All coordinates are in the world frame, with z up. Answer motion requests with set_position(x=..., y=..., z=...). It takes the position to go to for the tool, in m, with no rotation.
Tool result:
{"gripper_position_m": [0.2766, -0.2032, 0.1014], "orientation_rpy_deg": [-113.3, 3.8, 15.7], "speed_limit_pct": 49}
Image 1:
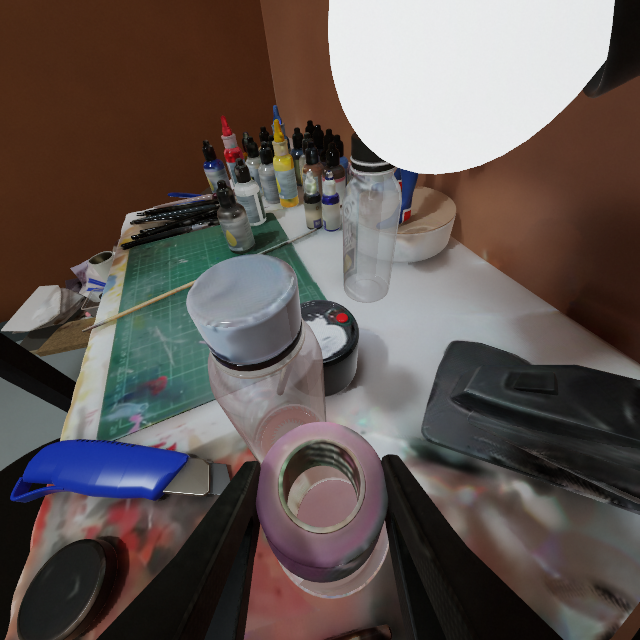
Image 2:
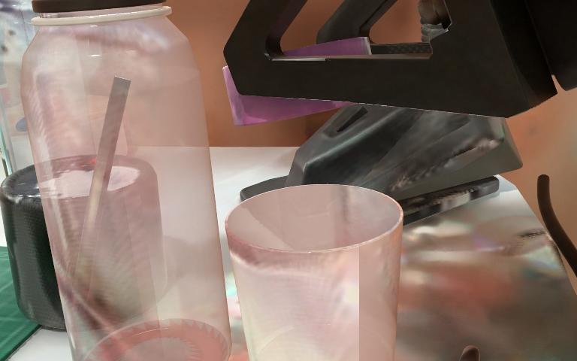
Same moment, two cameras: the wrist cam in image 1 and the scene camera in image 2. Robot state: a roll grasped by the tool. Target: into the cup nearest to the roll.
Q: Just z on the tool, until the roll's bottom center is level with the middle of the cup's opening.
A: set_position(x=0.2766, y=-0.2032, z=0.0688)
